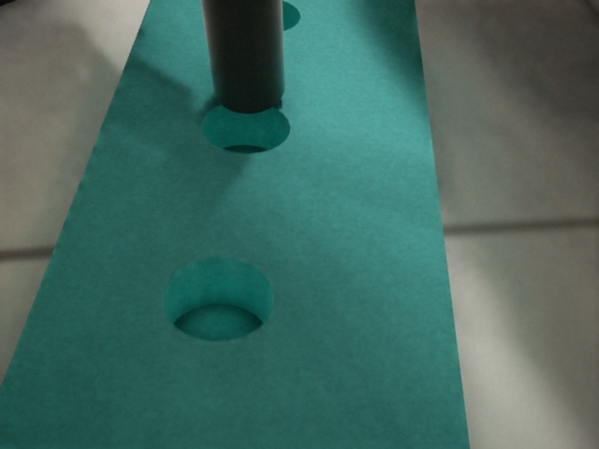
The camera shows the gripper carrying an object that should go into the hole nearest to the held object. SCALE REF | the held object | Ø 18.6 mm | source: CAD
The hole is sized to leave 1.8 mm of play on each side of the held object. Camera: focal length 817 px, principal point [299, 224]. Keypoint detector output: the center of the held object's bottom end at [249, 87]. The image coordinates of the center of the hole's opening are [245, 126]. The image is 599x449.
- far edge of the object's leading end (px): [249, 61]
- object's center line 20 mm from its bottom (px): [244, 30]
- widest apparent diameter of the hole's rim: 89 px
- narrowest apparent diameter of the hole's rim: 52 px
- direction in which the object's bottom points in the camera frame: [0.01, 0.55, 0.83]
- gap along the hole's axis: 2.7 mm
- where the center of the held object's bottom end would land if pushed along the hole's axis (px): [249, 96]
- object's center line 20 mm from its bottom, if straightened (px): [251, 18]

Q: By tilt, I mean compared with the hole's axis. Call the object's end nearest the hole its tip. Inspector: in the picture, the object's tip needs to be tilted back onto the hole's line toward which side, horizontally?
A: Left

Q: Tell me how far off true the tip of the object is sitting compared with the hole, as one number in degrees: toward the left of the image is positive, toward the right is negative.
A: -5°

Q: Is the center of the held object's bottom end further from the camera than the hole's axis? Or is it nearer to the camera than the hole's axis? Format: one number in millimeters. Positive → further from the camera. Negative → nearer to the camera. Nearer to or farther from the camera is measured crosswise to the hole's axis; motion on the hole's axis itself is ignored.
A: 13.5

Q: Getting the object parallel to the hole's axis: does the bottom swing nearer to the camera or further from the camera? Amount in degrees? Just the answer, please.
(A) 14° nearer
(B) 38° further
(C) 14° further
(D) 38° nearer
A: A
